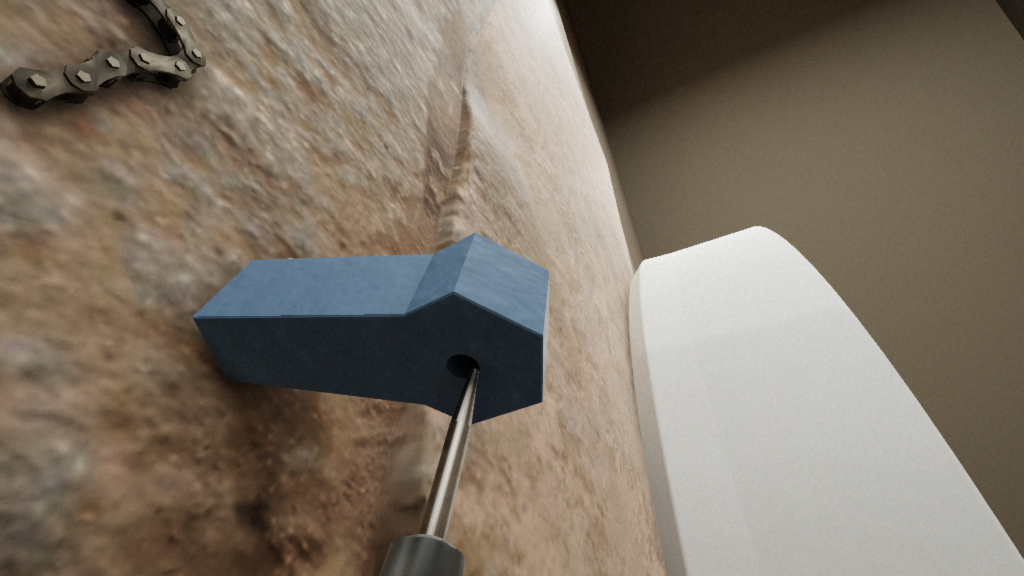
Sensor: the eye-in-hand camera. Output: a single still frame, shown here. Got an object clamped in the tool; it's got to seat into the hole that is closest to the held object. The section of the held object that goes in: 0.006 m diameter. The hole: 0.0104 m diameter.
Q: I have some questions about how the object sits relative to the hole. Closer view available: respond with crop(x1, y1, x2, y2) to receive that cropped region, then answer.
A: crop(410, 330, 560, 480)
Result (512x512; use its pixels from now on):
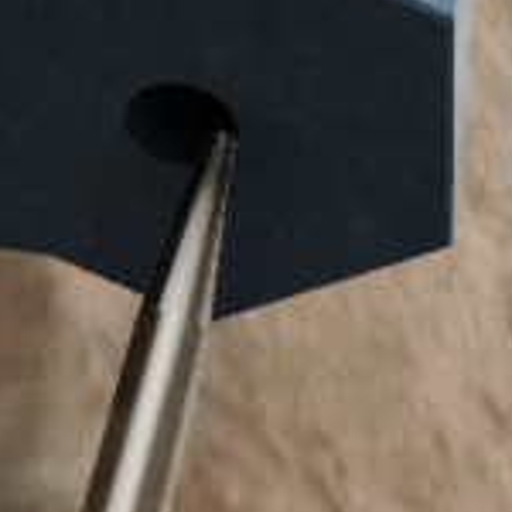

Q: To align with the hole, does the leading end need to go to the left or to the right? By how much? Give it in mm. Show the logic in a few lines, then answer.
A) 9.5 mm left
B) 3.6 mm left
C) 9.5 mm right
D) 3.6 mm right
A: Leading end at [220, 138], hole at [180, 126]
Gap along the axis ≈ 0.6 mm
Pushed straight in, it lands at [221, 133]
Its miss has a component of 41.1 px to the right
Scale that way ≈ 11.3 px/mm
Offset = 41.1 / 11.3 = 3.6 mm
Final answer: B

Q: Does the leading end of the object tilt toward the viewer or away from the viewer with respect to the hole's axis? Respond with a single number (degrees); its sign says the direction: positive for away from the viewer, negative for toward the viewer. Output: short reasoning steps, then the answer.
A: Leading end at [220, 138]
20 mm back along its center line: [172, 326]
If it were straight, that would be at [173, 324]
The difference has a component of 2.7 px away from the viewer
At about 7.92 px/mm, that's 2.7 / 7.92 = 0.3 mm
Its back end leans asin(0.3 / 20) = 1° that way, so its leading end points toward the viewer
Final answer: -1

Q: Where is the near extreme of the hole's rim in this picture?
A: [191, 85]

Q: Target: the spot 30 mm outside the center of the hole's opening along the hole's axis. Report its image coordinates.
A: [97, 420]

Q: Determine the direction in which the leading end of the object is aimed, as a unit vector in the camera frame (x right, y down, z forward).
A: [0.12, -0.60, 0.79]
